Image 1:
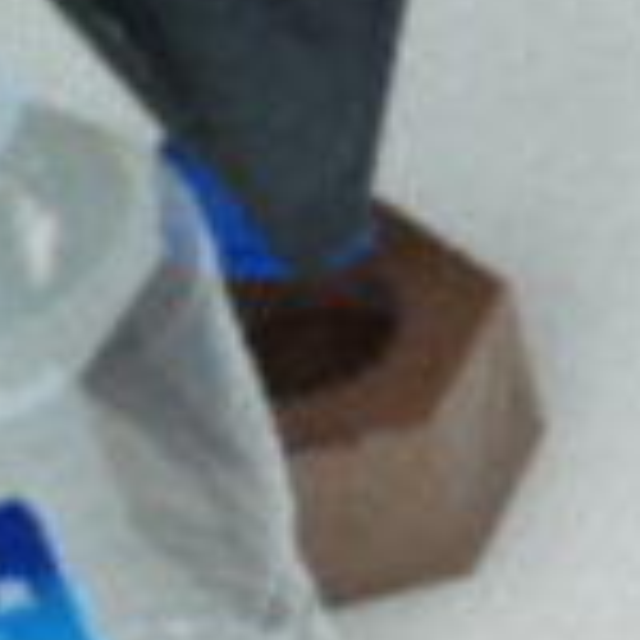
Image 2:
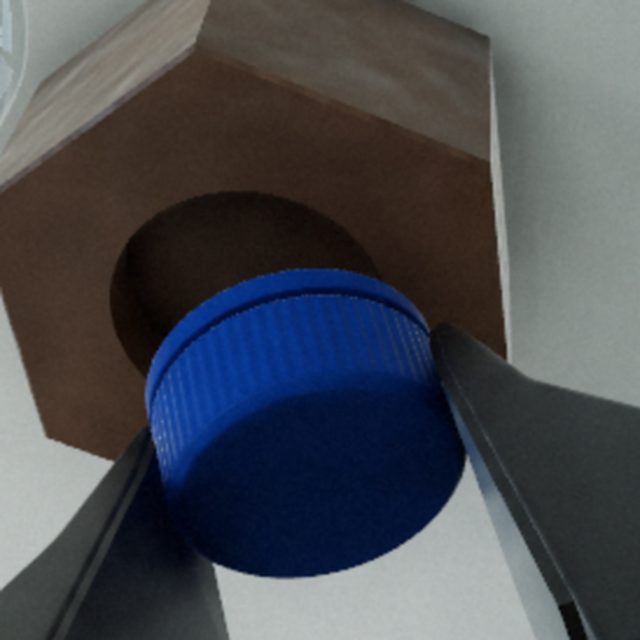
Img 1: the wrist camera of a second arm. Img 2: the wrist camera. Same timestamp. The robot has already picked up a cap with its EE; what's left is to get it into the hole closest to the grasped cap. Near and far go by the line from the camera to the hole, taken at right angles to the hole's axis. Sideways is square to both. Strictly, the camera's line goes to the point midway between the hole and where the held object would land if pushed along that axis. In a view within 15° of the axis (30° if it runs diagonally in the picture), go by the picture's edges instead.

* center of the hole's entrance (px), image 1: [294, 329]
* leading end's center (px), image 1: [268, 238]
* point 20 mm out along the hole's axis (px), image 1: [260, 224]
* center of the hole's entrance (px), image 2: [248, 314]
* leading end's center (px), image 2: [290, 378]
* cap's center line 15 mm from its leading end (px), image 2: [321, 487]
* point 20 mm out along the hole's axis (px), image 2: [223, 426]
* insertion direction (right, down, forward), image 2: [0.11, -0.58, 0.81]
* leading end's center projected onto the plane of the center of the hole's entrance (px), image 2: [302, 309]
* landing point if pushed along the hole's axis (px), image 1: [289, 303]

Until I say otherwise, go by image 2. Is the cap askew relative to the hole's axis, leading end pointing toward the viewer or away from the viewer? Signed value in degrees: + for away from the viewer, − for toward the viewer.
-6

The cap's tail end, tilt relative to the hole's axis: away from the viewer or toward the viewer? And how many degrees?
away, 6°

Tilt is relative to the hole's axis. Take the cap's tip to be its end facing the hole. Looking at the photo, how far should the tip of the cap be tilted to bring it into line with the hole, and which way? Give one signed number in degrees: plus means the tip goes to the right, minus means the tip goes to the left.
18°

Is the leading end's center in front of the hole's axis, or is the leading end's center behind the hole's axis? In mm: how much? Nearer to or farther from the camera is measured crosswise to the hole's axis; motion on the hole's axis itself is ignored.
in front, 2.0 mm

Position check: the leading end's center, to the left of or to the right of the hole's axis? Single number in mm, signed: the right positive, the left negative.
+5.8

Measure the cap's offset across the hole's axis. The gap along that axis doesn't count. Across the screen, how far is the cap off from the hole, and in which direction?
5.8 mm to the right
